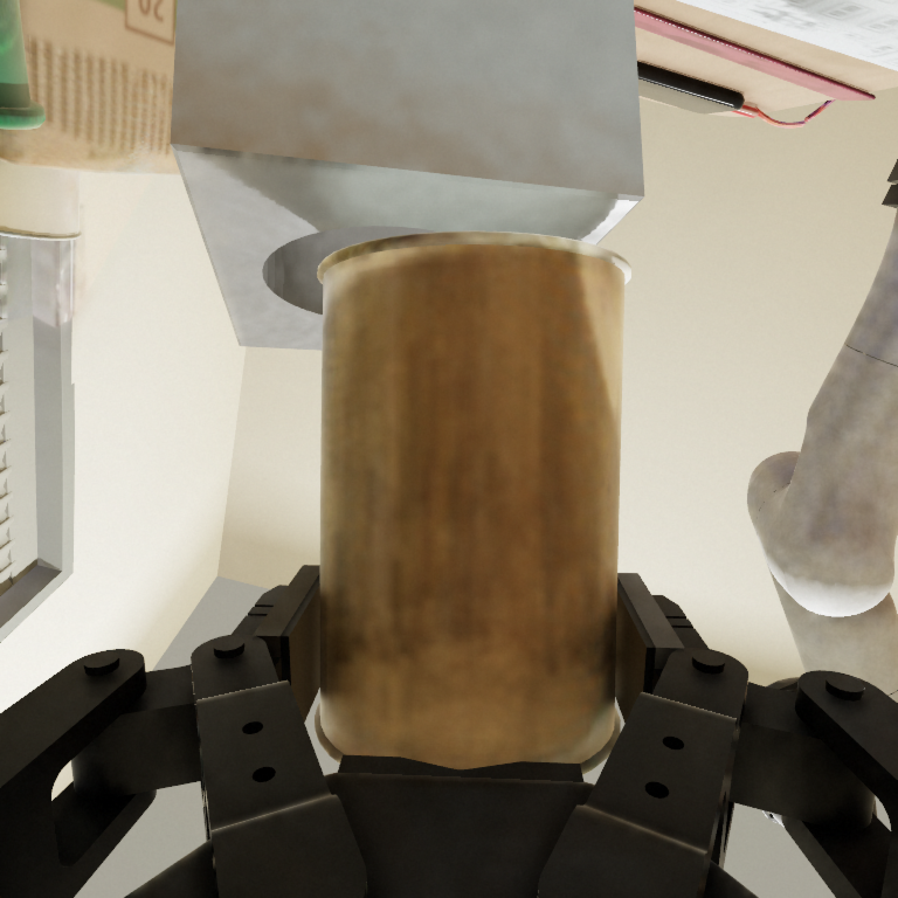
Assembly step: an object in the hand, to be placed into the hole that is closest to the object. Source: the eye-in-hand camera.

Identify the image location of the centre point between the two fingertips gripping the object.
(468, 609)
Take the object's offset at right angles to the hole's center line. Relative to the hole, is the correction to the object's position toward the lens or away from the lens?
Away from the lens
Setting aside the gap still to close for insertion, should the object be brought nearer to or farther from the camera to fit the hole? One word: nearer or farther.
farther
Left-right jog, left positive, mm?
20.0 mm
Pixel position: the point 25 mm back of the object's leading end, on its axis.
(472, 389)
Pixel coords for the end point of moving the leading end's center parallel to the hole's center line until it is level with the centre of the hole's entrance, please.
(472, 221)
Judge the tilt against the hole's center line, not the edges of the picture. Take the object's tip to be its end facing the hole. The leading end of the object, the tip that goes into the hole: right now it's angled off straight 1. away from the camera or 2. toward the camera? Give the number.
2
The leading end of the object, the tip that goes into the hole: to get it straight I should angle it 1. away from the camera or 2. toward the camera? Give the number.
1
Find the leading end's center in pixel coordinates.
(473, 274)
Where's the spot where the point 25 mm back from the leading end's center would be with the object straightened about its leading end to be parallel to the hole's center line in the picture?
(475, 386)
